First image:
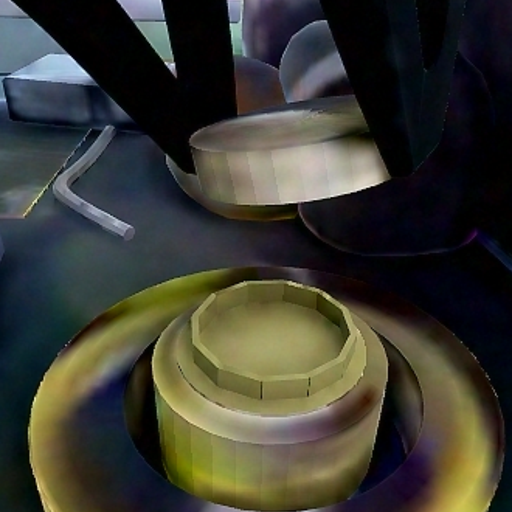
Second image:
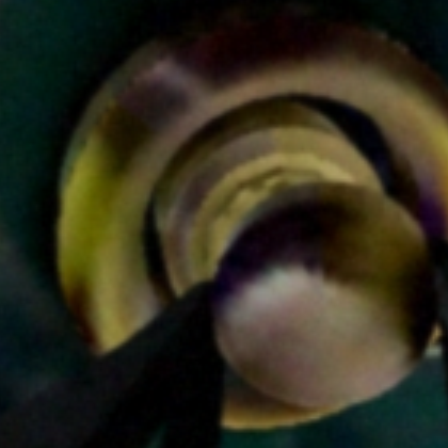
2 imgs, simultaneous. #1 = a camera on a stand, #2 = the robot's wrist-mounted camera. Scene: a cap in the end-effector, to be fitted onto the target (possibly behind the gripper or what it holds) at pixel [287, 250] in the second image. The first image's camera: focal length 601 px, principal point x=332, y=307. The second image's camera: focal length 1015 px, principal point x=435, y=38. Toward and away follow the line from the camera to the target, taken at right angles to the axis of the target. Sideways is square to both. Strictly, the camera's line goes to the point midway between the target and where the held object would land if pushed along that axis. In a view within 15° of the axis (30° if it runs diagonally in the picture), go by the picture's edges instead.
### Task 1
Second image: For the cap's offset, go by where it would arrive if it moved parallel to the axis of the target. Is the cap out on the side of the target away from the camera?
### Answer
No
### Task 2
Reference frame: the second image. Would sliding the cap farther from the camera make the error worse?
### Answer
No
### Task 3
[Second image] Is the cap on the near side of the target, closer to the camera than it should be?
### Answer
Yes
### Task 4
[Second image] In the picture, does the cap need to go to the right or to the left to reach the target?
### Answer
It needs to go to the left.
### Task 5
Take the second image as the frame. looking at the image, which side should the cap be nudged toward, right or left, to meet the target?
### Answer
left
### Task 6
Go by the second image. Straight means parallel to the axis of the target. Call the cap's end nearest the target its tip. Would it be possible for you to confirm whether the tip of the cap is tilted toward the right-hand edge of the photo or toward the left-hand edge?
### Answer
It is tilted toward the right-hand edge.
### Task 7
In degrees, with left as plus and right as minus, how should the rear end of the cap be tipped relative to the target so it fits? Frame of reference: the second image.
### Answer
-15°
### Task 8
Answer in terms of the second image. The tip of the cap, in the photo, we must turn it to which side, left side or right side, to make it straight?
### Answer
left
